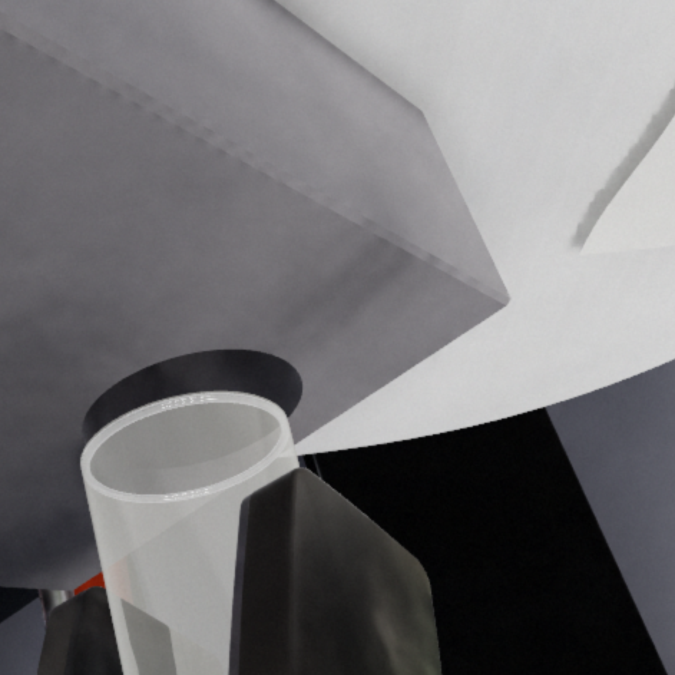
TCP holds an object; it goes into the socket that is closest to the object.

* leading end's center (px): (185, 448)
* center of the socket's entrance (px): (193, 415)
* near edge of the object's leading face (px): (171, 396)
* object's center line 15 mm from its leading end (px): (213, 570)
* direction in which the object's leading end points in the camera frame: [-0.21, -0.87, 0.45]
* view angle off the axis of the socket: 61.5 deg
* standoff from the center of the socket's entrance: 2.1 mm
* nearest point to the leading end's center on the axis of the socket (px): (198, 431)
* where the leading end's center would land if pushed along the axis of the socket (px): (181, 432)
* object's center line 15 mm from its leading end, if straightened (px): (216, 571)
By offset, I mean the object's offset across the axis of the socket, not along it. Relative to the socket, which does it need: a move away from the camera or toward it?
toward
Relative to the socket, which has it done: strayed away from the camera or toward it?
away
